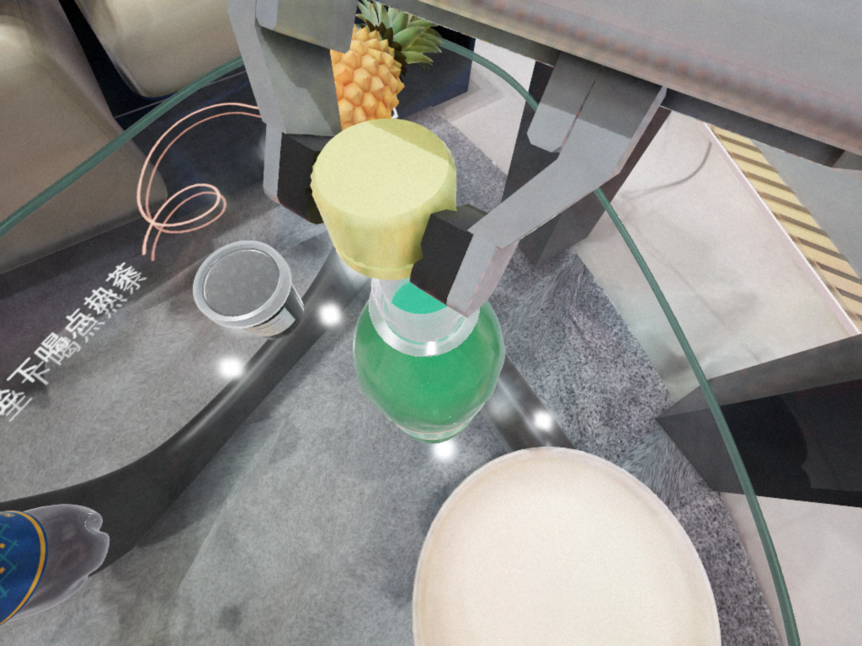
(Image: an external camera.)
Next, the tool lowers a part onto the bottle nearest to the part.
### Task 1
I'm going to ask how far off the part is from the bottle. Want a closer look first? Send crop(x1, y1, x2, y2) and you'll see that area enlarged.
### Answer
crop(260, 90, 520, 350)
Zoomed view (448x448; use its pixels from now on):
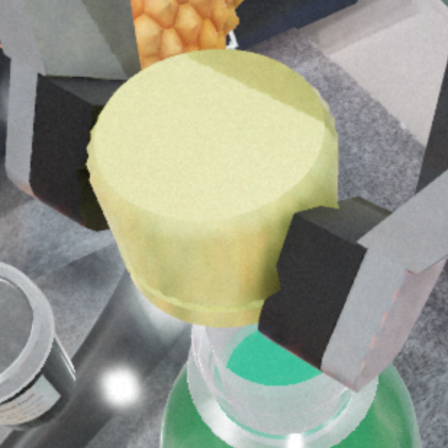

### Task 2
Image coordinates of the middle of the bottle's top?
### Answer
(278, 317)

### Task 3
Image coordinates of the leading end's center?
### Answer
(230, 235)

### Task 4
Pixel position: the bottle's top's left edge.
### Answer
(191, 329)

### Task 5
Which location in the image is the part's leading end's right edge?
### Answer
(336, 220)

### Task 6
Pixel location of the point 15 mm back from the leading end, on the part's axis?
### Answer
(214, 156)

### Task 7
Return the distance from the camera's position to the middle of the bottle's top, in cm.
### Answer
9.3 cm

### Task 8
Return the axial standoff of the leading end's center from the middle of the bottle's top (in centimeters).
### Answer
0.5 cm

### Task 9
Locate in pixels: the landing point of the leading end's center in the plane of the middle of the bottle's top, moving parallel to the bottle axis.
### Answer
(234, 254)

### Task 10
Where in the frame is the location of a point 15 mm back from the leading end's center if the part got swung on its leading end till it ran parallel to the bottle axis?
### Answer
(217, 162)

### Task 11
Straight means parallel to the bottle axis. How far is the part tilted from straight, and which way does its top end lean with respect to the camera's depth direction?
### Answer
4 degrees, top end away from the camera

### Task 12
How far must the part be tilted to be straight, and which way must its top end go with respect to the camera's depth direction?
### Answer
4 degrees, top end toward the camera

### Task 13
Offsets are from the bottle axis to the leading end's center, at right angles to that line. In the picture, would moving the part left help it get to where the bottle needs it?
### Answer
No

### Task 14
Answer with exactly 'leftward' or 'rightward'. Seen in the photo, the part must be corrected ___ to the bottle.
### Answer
rightward

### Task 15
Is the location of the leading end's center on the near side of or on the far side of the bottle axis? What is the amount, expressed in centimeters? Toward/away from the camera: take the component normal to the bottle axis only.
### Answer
Far side, 1.2 cm

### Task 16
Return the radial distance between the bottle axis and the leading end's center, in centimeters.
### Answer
1.3 cm
